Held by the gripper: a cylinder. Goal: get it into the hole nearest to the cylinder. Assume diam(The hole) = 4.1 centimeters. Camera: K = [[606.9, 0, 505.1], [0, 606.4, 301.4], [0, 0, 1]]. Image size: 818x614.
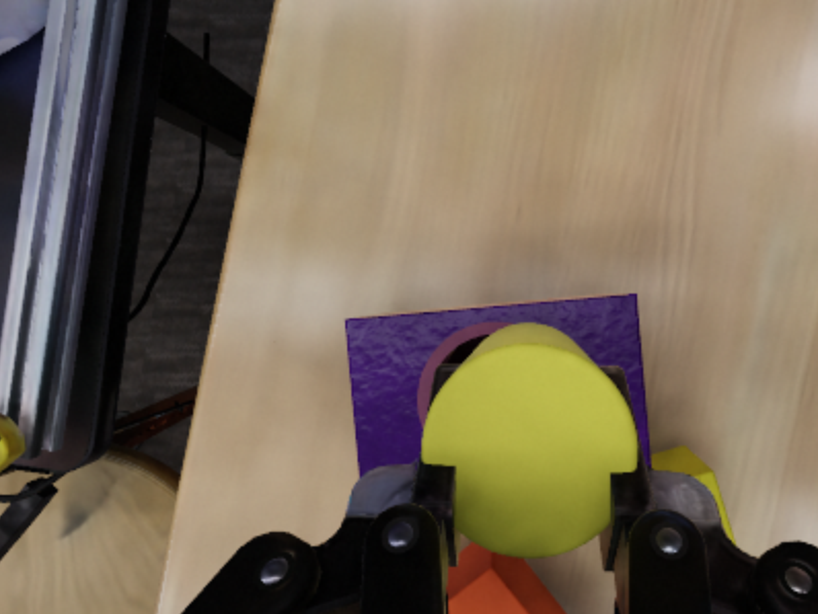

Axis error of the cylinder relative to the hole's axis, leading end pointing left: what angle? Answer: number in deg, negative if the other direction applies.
-1
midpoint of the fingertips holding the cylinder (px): (528, 390)
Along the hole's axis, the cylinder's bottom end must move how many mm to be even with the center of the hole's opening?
Can't tell exactly when looking along the axis: probably 0 to 16 mm. A side view would help.
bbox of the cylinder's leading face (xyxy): [464, 322, 593, 451]
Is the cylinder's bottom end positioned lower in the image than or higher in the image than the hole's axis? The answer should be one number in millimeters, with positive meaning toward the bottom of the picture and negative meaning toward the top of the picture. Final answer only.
-4.2
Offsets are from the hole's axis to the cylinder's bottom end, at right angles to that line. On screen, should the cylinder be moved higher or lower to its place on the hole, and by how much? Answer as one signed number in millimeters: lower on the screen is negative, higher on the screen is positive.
-4.2 mm
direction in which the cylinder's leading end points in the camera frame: [0.03, -0.01, 1.00]
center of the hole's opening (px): (496, 400)
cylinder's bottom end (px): (528, 387)
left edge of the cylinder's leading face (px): (463, 387)
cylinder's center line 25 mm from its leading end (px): (528, 402)
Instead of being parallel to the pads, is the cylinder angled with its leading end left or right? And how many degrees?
1° right
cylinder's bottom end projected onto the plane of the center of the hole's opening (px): (528, 387)
